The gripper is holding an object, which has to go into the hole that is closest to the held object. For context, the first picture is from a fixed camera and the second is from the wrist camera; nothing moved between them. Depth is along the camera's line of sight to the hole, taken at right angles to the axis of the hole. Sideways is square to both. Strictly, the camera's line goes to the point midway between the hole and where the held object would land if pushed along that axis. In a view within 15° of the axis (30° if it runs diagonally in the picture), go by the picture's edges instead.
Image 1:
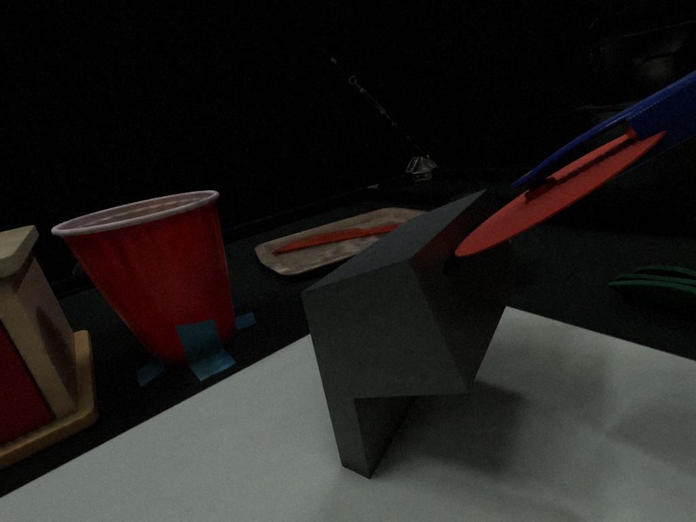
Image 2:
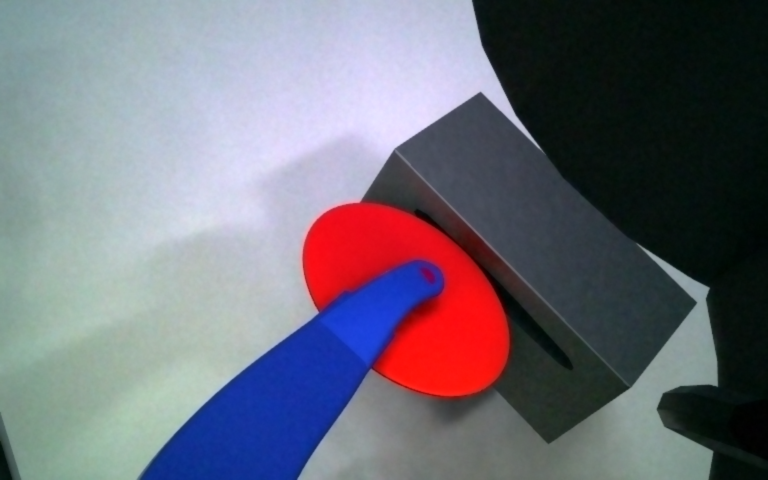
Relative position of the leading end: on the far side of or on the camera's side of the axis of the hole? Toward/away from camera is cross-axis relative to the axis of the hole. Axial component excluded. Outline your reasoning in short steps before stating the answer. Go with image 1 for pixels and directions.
Image 1: leading end at [455, 250], hole at [471, 240]
Image 2: leading end at [448, 237], hole at [492, 288]
Let g be the gap along the axis, d the offset away from image 1's camera, and s the offset downward in image 1
s ≈ 1.7 mm
In image 1 it looks -5.5 mm out along the axis: 0.94 g + 0.34 d = -5.5
In image 2 it looks -18.7 mm across the axis (down is positive): 0.98 d - 0.19 s = -18.7
Solving: g = 0.9 mm, d = -18.8 mm
So: Camera's side
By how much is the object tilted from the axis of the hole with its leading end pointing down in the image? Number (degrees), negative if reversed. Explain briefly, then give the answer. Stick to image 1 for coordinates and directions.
Leading end at [455, 250]
50 mm back along its center line: [616, 151]
If it were straight, that would be at [642, 193]
The difference has a component of 48.8 px up in the image
At about 3.91 px/mm, that's 48.8 / 3.91 = 12.5 mm
Its tail end leans asin(12.5 / 50) = 14° that way, so its leading end points down in the image
So: 14
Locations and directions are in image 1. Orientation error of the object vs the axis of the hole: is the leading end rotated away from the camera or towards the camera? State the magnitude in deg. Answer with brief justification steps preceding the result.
If it were straight, the object would be seen about 67° from end-on
It's seen about 76° from end-on
Its tail end leans 76 - 67 = 9° away from the camera, so its leading end points towards the camera
So: 9° towards
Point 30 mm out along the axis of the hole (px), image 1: [559, 212]
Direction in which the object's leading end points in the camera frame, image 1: [-0.72, 0.51, 0.47]
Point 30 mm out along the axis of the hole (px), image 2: [430, 345]
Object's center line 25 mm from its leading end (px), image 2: [417, 283]
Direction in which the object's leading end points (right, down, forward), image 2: [0.38, -0.47, 0.80]
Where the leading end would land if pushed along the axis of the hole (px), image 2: [450, 236]
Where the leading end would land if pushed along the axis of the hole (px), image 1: [453, 251]
